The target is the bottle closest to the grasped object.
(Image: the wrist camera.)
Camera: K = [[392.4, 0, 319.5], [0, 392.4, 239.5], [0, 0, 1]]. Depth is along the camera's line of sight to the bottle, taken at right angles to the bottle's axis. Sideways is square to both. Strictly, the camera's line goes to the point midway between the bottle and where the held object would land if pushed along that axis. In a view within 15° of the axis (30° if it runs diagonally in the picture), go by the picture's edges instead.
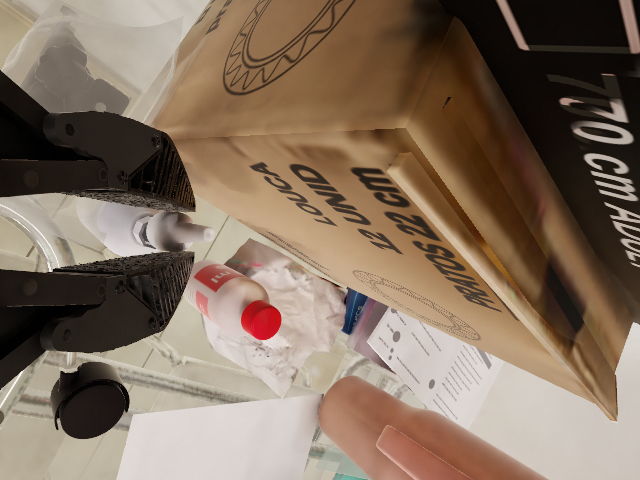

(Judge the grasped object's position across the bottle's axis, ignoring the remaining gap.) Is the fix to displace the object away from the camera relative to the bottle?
No

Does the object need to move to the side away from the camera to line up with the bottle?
No

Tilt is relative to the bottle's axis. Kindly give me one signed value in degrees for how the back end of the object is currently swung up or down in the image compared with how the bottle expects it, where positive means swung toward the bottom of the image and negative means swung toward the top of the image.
-9.9°

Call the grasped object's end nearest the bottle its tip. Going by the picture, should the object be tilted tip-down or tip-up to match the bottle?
tip-up

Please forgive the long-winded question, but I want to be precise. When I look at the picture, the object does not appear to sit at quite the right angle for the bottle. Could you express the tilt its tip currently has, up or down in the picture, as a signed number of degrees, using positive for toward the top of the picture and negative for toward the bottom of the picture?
-9.9°

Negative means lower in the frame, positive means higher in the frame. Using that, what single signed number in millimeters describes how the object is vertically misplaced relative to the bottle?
+3.8 mm

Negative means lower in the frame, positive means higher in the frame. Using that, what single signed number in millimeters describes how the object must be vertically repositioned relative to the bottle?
-3.8 mm

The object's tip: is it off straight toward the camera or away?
Toward, by 2.7°.
